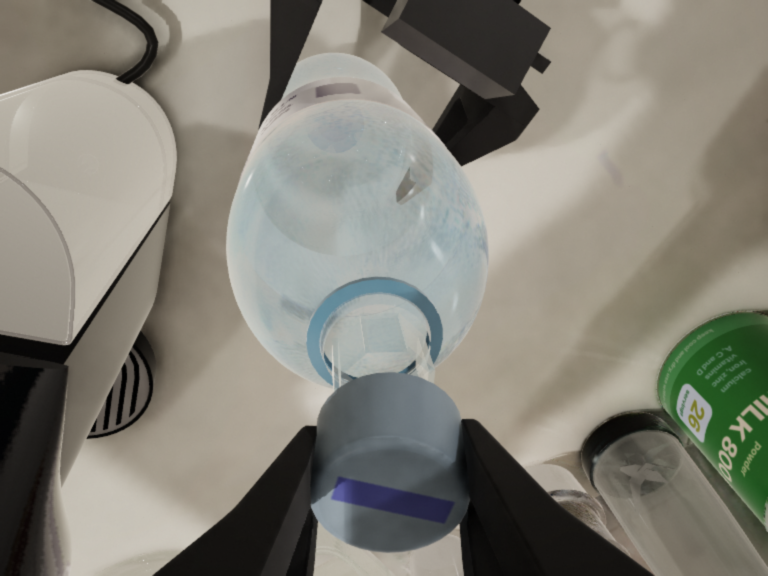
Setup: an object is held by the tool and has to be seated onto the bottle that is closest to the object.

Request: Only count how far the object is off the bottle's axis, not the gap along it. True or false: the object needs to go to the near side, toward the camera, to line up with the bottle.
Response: True
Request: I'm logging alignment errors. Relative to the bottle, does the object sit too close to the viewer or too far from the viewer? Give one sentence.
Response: It sits too far from the viewer.
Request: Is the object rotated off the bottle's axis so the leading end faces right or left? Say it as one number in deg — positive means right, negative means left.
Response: 7
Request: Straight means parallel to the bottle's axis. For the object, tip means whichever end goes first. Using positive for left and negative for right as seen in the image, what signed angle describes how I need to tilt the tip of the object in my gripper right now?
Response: 7°
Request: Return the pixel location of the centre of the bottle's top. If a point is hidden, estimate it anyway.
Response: [384, 388]
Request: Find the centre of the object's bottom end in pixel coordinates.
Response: [389, 431]
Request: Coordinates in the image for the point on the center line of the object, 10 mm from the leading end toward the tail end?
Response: [389, 469]
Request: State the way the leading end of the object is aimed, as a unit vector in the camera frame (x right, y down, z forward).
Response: [0.01, -0.47, 0.88]
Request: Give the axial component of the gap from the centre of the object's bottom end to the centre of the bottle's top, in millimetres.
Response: 11.0
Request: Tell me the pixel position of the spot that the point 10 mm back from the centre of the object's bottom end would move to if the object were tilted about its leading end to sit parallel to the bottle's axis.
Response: [396, 468]
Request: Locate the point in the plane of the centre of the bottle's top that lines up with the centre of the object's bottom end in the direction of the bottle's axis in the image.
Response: [383, 396]
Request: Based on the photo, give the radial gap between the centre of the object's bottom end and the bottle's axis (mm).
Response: 2.1
